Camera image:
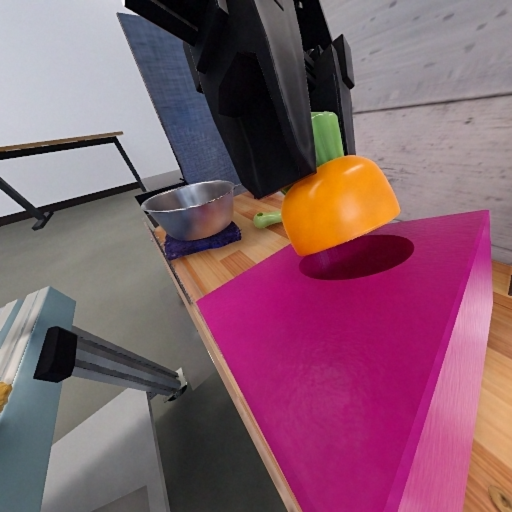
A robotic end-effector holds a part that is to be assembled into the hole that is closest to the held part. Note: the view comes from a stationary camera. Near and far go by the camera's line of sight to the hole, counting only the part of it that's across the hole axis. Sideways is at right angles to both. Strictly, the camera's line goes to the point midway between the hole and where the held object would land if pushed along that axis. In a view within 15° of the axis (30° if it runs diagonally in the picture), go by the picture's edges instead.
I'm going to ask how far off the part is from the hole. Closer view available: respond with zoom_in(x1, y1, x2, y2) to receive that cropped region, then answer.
zoom_in(230, 90, 450, 310)
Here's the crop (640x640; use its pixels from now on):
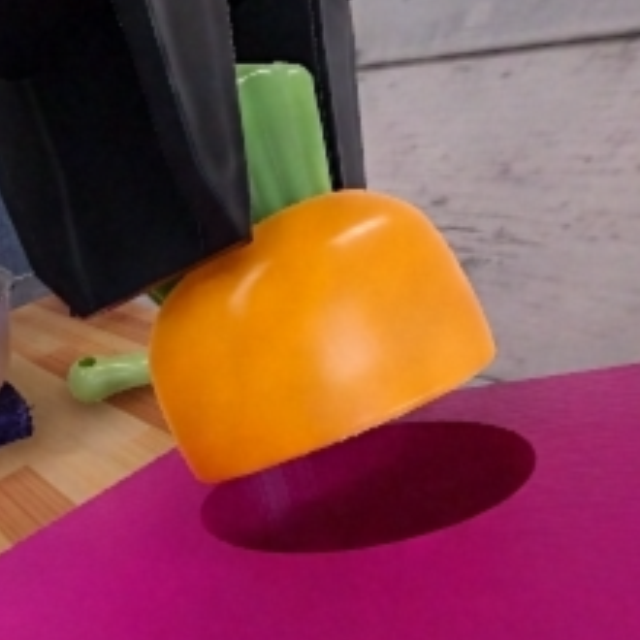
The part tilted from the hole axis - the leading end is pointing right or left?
Right
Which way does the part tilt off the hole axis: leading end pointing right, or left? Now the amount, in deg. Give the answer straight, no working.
Right, 9.3°
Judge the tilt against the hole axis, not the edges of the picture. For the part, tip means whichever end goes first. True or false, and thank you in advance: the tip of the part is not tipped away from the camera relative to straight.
True
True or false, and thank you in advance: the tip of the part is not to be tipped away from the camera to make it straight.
False
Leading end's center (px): [326, 427]
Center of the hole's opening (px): [338, 477]
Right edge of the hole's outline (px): [529, 437]
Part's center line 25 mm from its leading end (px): [246, 266]
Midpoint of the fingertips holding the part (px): [230, 279]
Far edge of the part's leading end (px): [326, 415]
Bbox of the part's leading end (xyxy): [200, 357, 499, 486]
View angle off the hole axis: 67.3°
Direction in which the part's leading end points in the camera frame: [0.44, 0.90, -0.02]
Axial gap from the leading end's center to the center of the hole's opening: 7.3 mm
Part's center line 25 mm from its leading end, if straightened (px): [274, 244]
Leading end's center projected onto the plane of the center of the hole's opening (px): [339, 474]
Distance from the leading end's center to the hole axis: 0.8 mm
